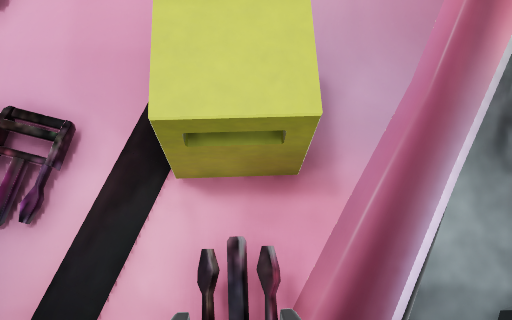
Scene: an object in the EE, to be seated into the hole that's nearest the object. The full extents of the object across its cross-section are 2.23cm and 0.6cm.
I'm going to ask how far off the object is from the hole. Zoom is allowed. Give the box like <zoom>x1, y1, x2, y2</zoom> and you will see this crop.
<zoom>100, 60, 360, 320</zoom>
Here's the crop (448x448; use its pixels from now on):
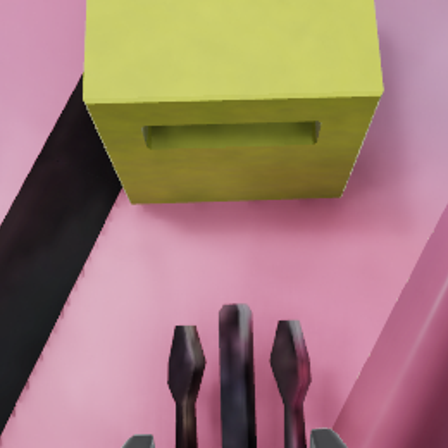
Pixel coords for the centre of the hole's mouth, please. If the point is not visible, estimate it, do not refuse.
[232, 135]
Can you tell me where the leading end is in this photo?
[235, 304]
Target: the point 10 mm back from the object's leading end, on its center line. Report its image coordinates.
[237, 376]
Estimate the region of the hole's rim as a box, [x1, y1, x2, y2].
[140, 121, 322, 149]
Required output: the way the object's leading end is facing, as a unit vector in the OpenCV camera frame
[-0.04, -0.98, 0.22]
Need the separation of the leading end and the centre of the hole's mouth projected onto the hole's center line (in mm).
23
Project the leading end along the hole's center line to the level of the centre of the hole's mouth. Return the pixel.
[230, 155]
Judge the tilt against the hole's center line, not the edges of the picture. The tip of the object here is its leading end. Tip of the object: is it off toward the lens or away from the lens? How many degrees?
Toward the lens, 7°
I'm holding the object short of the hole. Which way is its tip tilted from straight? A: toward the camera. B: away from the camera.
A
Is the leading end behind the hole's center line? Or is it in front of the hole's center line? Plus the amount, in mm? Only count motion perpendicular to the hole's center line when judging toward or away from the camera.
8 mm behind
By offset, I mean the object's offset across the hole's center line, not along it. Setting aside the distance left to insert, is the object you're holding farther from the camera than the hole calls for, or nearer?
Farther
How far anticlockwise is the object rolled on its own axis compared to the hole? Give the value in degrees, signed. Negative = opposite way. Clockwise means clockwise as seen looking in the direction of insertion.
27
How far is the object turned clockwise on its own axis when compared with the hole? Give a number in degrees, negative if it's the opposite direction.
-27
